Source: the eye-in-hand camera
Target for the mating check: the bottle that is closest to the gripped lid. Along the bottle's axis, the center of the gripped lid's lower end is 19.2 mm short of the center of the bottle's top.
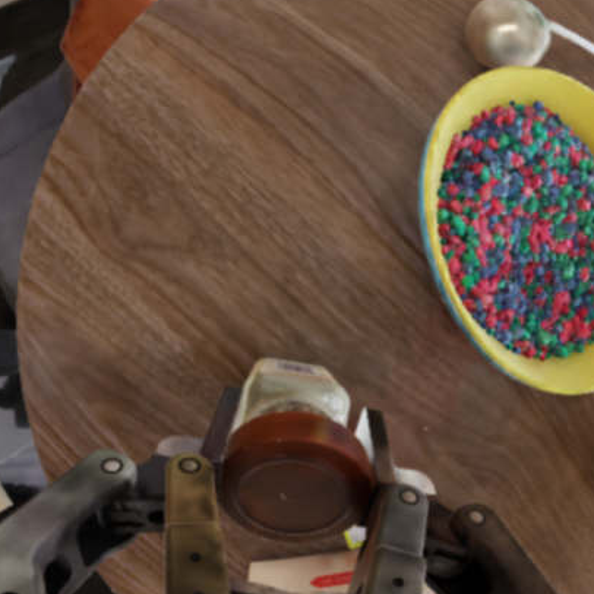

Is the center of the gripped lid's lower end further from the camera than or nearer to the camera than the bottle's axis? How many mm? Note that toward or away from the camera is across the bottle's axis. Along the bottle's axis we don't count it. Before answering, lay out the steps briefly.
Leading end at (294, 470), bottle at (292, 449)
Gap along the axis ≈ 19.2 mm
Pushed straight on, it lands at (292, 451)
Its miss has a component of 1.4 px further from the camera
Scale that way ≈ 2.7 px/mm
Offset = 1.4 / 2.7 = 0.5 mm
So: 0.5 mm further
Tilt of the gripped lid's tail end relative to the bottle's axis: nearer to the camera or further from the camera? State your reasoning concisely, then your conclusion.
If it were straight, the gripped lid would be seen about 20° from end-on
It's seen about 44° from end-on
Its tail end leans 44 - 20 = 24° further from the camera, so its leading end points nearer to the camera
So: further
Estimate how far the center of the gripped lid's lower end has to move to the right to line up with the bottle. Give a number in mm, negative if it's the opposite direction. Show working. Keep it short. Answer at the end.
Leading end at (294, 470), bottle at (292, 449)
Gap along the axis ≈ 19.2 mm
Pushed straight on, it lands at (292, 451)
Its miss has a component of 0.5 px to the right
Scale that way ≈ 2.9 px/mm
Offset = 0.5 / 2.9 = 0.2 mm
So: -0.2
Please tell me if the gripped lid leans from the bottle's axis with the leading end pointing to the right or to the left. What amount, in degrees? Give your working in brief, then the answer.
Leading end at (294, 470)
10 mm back along its center line: (293, 493)
If it were straight, that would be at (296, 482)
The difference has a component of 4.1 px to the left
At about 3.57 px/mm, that's 4.1 / 3.57 = 1.1 mm
Its tail end leans asin(1.1 / 10) = 6° that way, so its leading end points to the right
So: 6 degrees right
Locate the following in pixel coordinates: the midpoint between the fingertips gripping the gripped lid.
(299, 418)
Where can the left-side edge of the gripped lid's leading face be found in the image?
(221, 470)
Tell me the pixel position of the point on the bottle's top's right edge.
(347, 443)
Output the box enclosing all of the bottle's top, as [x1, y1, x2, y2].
[236, 395, 347, 499]
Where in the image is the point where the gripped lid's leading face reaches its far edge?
(302, 516)
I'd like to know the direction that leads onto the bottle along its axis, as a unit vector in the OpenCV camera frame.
[0.01, 0.04, 1.00]
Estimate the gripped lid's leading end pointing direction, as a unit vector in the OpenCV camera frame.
[0.08, -0.37, 0.93]
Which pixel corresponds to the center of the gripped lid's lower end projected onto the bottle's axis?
(294, 468)
